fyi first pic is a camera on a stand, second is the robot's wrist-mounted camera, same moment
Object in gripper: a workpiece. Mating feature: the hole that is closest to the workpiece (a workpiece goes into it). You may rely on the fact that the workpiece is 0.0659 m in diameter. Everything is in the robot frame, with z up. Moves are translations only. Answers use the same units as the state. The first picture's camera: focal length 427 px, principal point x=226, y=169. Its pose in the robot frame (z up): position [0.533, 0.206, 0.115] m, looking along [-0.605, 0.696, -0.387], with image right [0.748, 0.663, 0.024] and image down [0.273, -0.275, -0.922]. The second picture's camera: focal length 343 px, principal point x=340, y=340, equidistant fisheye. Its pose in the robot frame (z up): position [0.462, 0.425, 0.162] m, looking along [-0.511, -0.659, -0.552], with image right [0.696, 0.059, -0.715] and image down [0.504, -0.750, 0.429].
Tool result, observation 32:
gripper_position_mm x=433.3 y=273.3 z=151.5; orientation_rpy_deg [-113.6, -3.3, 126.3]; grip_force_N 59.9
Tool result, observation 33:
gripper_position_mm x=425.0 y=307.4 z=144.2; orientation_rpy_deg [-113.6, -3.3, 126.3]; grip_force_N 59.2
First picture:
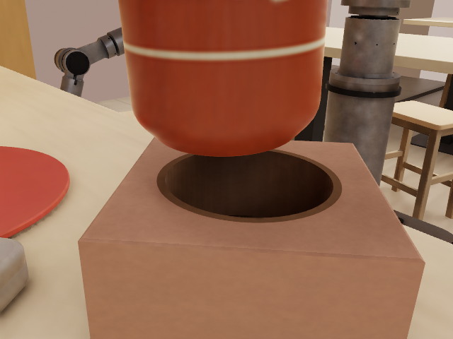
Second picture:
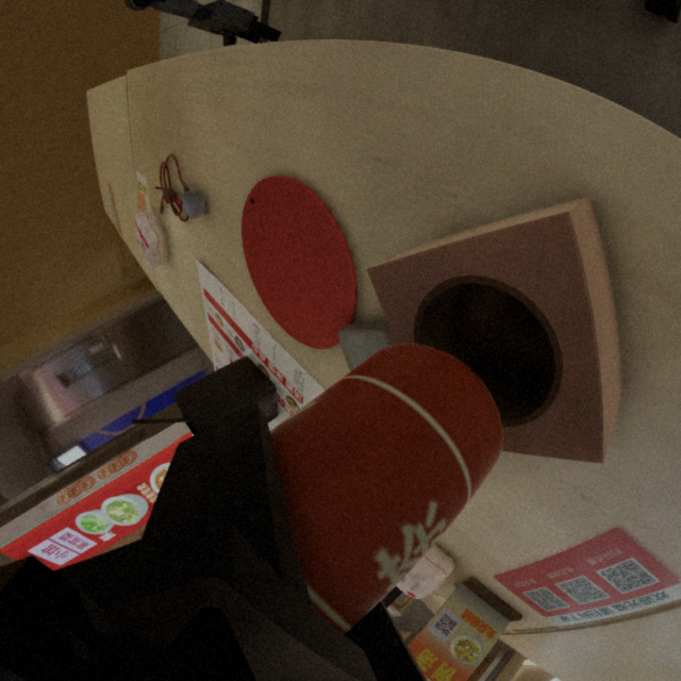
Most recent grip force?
59.2 N
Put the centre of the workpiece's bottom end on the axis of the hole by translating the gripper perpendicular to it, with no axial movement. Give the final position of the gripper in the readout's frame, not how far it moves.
x=427.1 y=319.4 z=144.2
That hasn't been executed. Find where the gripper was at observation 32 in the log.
x=433.3 y=273.3 z=151.5
